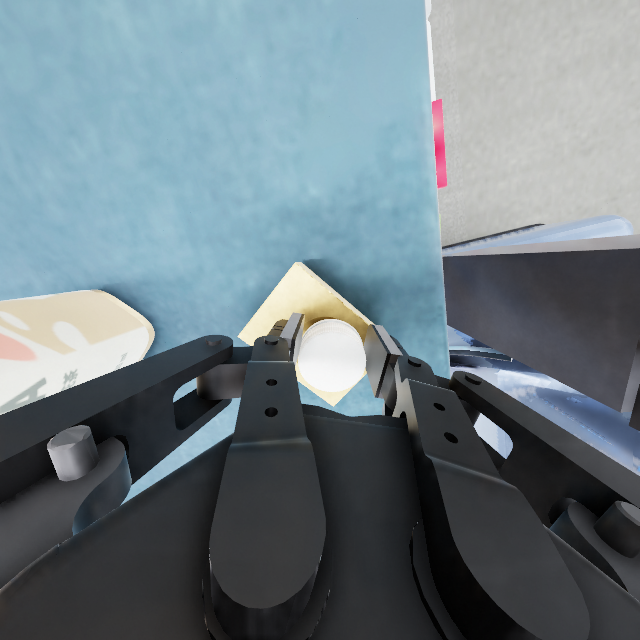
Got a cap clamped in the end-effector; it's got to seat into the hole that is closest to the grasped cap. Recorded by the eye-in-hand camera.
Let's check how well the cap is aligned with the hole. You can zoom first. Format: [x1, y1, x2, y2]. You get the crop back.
[260, 300, 420, 460]
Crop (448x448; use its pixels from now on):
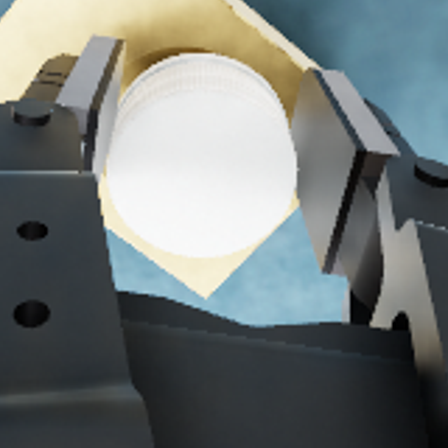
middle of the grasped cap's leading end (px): (199, 136)
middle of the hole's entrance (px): (183, 136)
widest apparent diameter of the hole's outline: 185 px
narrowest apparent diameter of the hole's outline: 171 px
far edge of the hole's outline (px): (190, 218)
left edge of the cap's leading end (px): (112, 141)
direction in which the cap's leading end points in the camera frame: [0.02, -0.29, 0.96]
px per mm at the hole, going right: 4.5
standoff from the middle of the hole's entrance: 3.4 mm
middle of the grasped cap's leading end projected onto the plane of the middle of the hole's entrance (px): (198, 130)
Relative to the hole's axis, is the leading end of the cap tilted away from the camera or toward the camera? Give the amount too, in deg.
toward, 1.7 degrees
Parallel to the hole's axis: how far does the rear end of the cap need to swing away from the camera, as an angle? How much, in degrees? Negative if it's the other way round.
-1.7
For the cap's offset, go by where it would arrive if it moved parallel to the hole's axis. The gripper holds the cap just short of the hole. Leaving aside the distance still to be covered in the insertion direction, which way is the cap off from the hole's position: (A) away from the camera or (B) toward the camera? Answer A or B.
B
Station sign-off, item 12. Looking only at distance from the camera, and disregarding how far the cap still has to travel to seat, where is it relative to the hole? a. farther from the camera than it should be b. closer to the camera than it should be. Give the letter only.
b
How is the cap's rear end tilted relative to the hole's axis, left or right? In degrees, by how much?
left, 1.1 degrees
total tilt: 2.0 degrees
